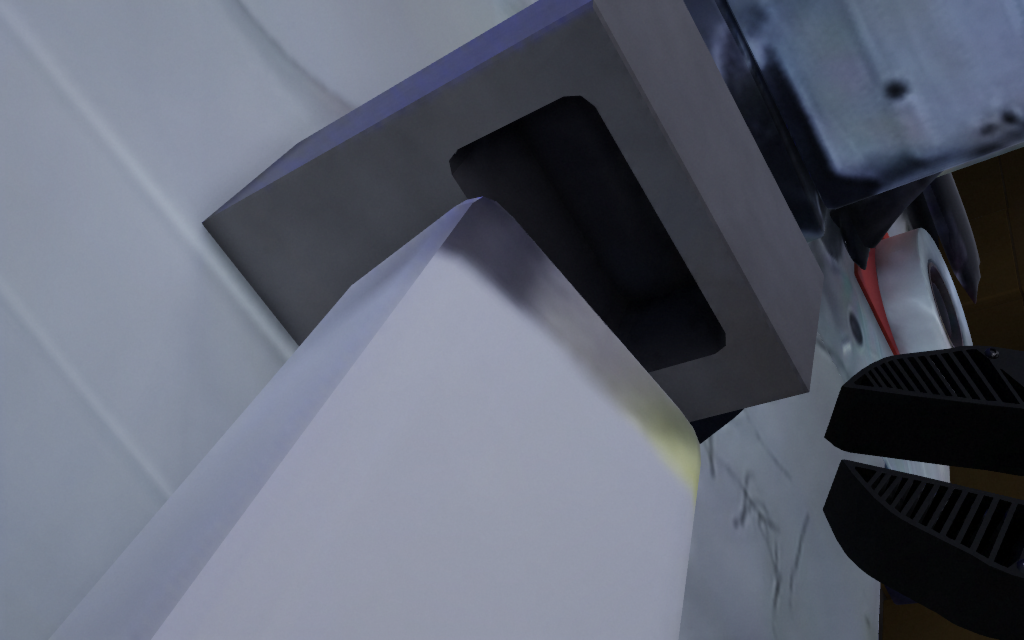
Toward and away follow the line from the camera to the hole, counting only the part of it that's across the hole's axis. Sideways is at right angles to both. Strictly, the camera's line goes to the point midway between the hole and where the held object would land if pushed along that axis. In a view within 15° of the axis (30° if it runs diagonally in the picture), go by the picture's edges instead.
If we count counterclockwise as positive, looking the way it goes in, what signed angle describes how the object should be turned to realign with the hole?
-10°
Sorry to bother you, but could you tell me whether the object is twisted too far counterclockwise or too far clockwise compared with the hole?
Counterclockwise
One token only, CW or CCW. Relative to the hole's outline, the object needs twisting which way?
CW
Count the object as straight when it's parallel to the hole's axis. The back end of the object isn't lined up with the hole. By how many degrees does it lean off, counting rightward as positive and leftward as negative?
+3°
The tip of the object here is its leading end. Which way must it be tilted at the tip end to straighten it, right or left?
right
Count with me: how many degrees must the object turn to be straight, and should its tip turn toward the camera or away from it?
7 degrees, toward the camera.
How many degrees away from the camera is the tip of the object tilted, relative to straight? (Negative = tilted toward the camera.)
7°
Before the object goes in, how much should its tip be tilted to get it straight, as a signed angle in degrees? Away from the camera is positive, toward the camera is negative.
-7°
